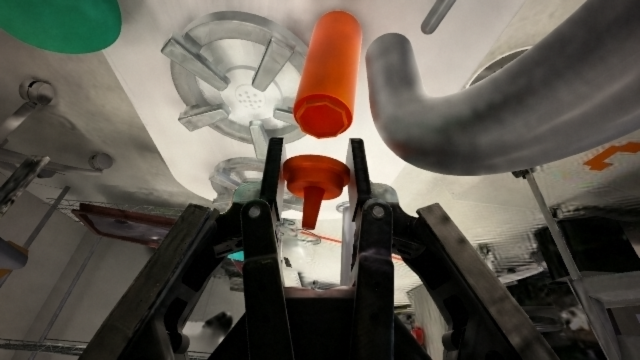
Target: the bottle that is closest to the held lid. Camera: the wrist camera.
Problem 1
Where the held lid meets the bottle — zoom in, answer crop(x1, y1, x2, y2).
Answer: crop(200, 80, 380, 260)
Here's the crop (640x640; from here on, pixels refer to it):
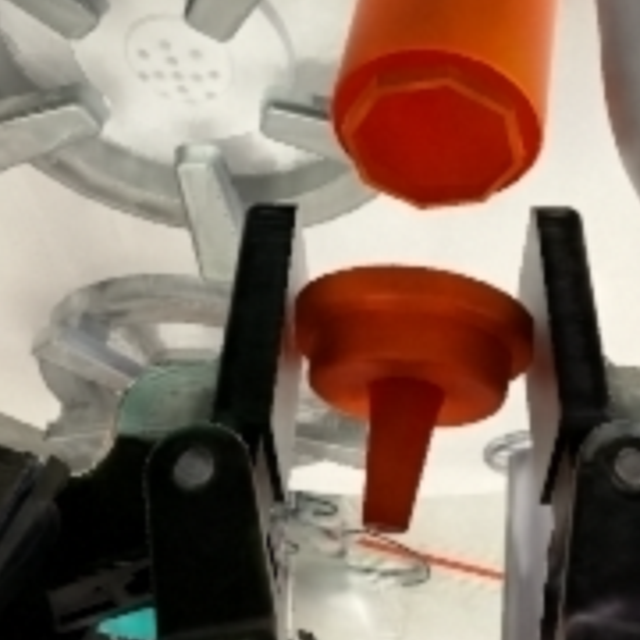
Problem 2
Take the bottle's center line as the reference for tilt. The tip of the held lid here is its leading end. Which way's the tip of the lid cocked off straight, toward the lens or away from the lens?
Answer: Toward
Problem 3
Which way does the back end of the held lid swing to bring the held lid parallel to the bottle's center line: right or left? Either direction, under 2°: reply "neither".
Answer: neither
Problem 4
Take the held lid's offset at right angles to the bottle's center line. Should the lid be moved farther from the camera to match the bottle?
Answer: No
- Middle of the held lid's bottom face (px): [414, 319]
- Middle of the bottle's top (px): [432, 150]
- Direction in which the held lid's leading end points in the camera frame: [0.07, -0.91, 0.40]
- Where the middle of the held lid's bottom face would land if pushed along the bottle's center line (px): [430, 161]
